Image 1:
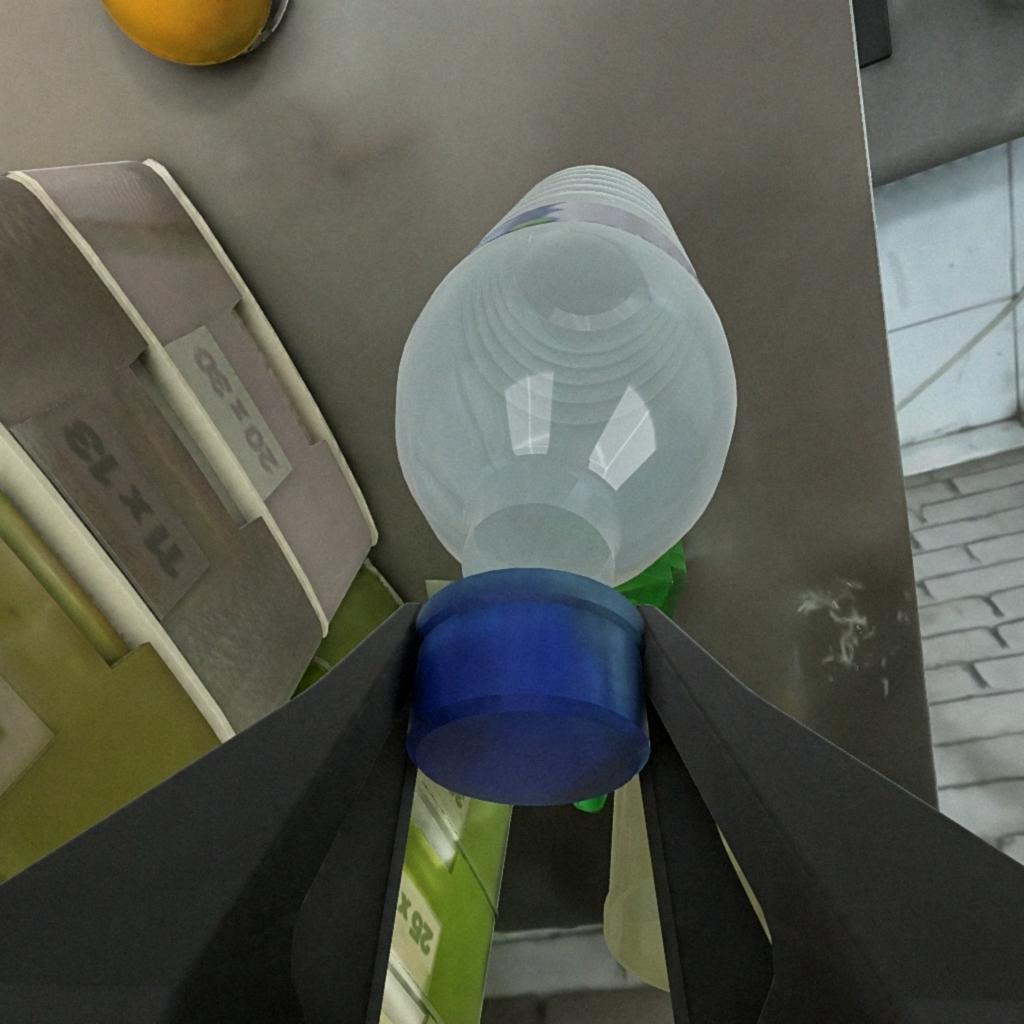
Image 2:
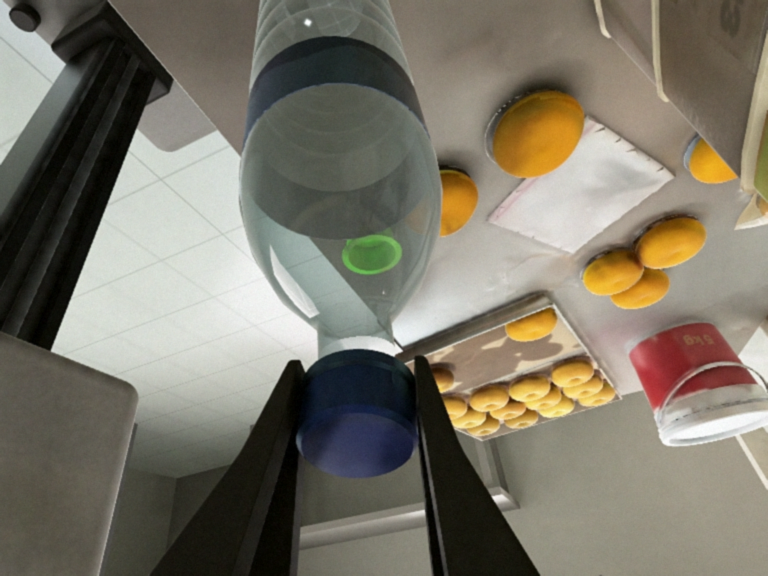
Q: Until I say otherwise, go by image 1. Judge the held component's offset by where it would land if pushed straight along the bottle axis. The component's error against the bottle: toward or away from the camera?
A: Away
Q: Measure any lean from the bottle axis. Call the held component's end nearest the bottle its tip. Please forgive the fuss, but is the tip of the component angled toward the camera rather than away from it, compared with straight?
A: Yes
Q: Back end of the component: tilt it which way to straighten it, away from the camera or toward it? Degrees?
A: Toward the camera, 17°
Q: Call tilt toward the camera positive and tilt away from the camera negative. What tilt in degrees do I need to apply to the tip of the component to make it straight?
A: -17°
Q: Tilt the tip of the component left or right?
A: Right
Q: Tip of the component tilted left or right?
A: Left
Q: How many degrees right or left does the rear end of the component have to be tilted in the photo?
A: 6° left.
